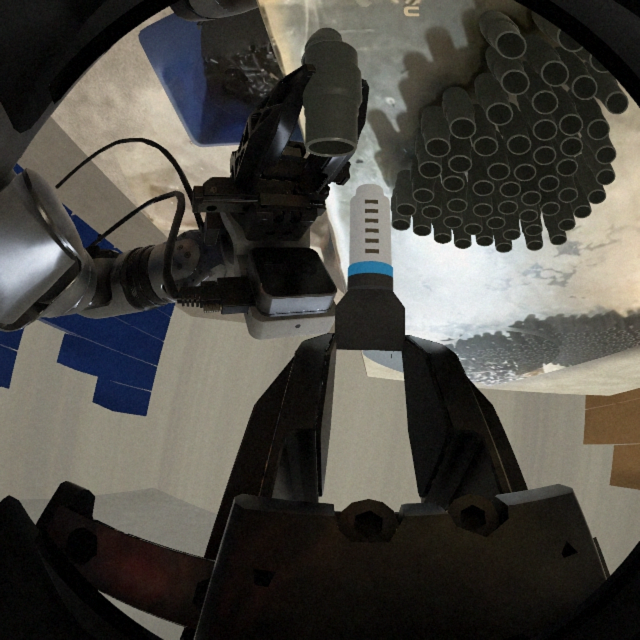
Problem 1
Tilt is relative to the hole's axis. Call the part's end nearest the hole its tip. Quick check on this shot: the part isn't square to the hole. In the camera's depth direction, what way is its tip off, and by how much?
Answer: Away from the camera, 17°
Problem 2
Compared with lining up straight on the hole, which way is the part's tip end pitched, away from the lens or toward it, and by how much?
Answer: Away from the lens, 17°
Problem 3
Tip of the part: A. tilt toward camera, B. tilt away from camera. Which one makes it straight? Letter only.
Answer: A
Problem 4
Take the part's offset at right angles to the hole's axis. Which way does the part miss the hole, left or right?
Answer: right
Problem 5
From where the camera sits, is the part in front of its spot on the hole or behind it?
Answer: in front
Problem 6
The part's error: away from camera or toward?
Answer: Toward the camera.
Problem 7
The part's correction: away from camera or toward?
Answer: Away from the camera.
